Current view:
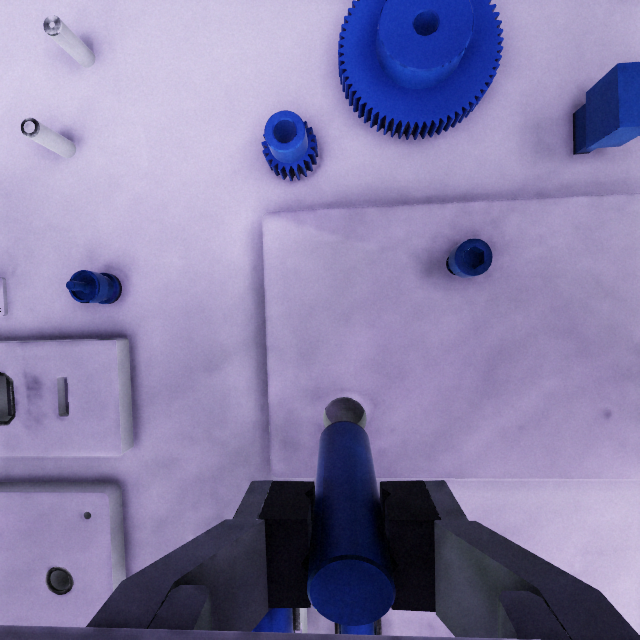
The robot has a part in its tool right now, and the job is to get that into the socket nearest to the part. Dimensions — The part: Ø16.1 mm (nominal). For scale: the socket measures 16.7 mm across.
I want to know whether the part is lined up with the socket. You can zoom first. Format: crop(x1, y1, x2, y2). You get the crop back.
crop(230, 330, 520, 620)
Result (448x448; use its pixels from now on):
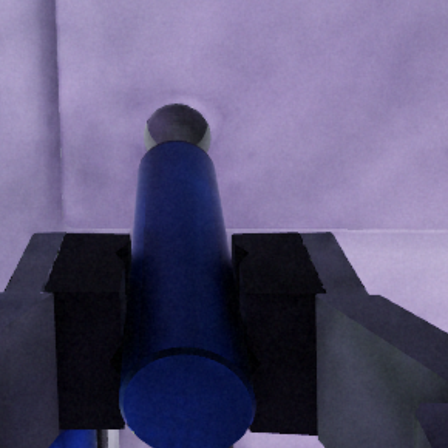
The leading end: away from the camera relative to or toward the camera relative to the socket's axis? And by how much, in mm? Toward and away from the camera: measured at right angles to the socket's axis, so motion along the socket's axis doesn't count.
0 mm
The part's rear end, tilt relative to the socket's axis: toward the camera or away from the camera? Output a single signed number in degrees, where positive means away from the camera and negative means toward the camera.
10
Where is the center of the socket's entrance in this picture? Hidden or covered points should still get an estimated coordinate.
(177, 136)
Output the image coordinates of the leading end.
(176, 174)
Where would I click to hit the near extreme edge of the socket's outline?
(177, 103)
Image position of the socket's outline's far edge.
(177, 169)
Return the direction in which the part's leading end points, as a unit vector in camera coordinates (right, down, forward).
[0.05, -0.21, 0.98]
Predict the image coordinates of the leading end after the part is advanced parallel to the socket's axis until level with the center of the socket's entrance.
(176, 135)
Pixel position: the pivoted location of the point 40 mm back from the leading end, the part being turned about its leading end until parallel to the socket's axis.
(176, 290)
